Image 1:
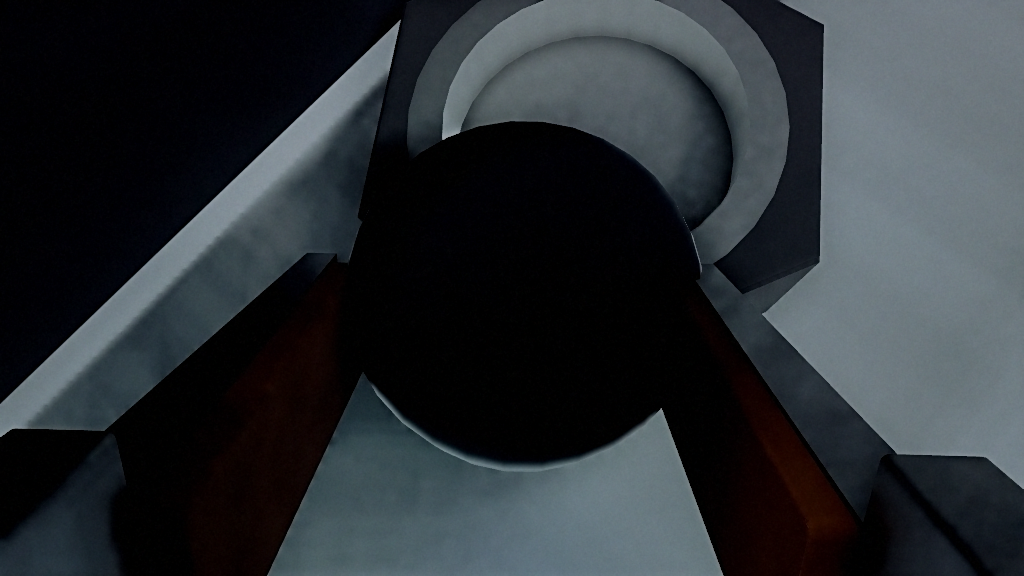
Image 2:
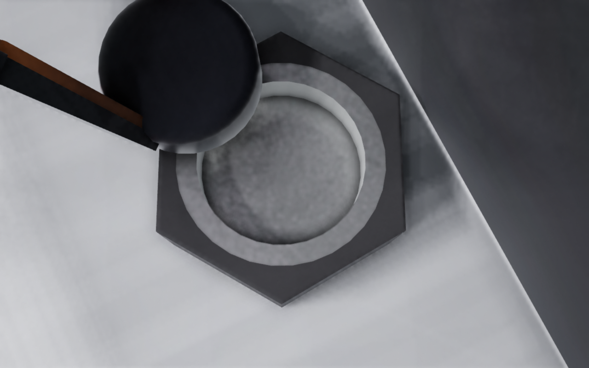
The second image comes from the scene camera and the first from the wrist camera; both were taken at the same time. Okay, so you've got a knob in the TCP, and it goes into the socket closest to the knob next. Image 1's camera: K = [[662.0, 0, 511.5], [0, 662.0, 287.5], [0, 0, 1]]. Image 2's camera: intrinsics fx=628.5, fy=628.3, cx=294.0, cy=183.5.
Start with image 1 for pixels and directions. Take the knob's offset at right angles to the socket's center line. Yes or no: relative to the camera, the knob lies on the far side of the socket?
No

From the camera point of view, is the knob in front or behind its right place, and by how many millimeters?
In front, 33.3 mm

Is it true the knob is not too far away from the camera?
Yes

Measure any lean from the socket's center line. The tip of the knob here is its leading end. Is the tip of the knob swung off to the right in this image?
No.

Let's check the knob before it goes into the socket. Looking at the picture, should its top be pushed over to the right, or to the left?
Left

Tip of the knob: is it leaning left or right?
Left.

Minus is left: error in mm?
-13.1 mm

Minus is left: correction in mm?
13.1 mm

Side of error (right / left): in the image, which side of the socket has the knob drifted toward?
Left
